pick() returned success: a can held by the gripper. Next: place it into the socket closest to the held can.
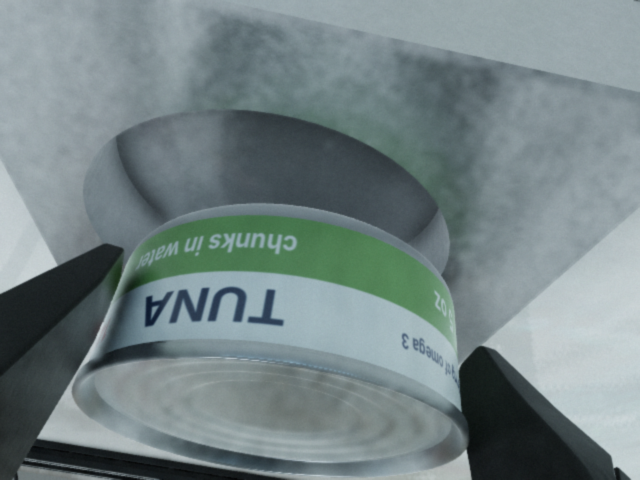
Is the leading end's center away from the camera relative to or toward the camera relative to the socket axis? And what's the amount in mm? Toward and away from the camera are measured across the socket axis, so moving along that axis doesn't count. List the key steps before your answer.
Leading end at (291, 298), socket at (266, 249)
Gap along the axis ≈ 3.6 mm
Pushed straight in, it lands at (293, 286)
Its miss has a component of 32.2 px away from the camera
Scale that way ≈ 1.99 px/mm
Offset = 32.2 / 1.99 = 16.2 mm
Answer: Away, 16.2 mm

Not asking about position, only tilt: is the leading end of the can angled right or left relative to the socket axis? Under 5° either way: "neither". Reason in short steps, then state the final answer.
Leading end at (291, 298)
30 mm back along its center line: (274, 412)
If it were straight, that would be at (272, 412)
The difference has a component of 1.9 px right
At about 4.33 px/mm, that's 1.9 / 4.33 = 0.4 mm
Its tail end leans asin(0.4 / 30) = 1° that way, so its leading end points left
Answer: neither

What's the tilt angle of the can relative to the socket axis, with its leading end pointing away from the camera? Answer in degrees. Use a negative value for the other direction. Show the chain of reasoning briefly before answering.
Leading end at (291, 298)
30 mm back along its center line: (274, 412)
If it were straight, that would be at (272, 412)
The difference has a component of 0.9 px toward the camera
At about 1.2 px/mm, that's 0.9 / 1.2 = 0.8 mm
Its tail end leans asin(0.8 / 30) = 2° that way, so its leading end points away from the camera
Answer: +2
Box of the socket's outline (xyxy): [83, 109, 448, 326]
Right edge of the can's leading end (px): (437, 322)
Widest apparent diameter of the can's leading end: 313 px
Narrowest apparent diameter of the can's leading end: 157 px
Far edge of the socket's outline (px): (257, 322)
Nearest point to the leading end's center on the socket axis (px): (264, 261)
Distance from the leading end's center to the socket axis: 18.2 mm
